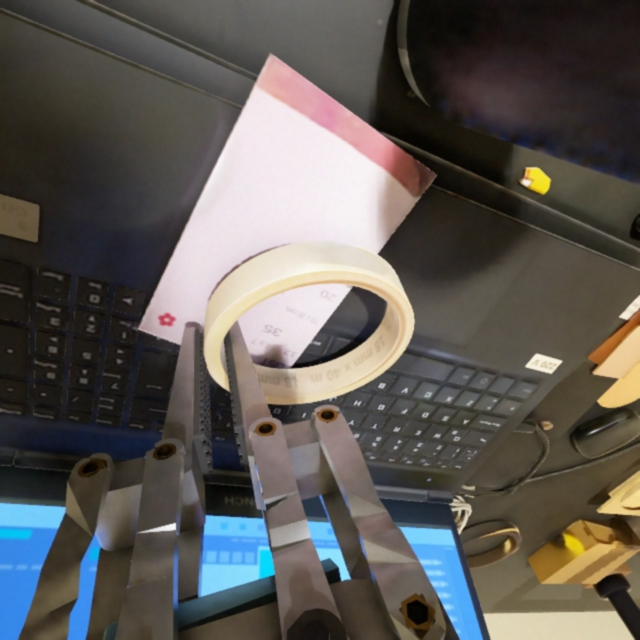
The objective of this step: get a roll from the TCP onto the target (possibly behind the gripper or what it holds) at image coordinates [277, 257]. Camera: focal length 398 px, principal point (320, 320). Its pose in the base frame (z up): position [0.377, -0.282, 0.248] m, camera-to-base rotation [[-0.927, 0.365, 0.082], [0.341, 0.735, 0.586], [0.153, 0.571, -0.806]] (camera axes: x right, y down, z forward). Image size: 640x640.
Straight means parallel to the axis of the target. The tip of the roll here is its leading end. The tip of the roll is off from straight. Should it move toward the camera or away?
away

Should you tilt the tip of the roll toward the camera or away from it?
away

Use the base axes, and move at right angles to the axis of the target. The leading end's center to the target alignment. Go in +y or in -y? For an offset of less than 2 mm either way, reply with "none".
-y

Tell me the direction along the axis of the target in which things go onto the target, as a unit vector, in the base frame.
[0.00, 0.00, -1.00]

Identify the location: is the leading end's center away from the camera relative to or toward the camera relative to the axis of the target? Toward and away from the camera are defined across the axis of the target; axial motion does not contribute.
Away

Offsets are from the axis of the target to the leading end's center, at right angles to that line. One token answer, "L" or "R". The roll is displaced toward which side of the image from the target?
R

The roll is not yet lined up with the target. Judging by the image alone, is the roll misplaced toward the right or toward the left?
Toward the right
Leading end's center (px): (305, 319)
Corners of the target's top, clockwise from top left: (271, 48), (438, 175), (280, 382), (133, 330)
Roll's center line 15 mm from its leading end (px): (309, 342)
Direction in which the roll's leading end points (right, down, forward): [-0.16, -0.72, 0.67]
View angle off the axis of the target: 26°
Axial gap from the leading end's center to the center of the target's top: 12.7 mm
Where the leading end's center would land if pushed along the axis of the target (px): (302, 305)
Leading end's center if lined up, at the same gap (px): (279, 269)
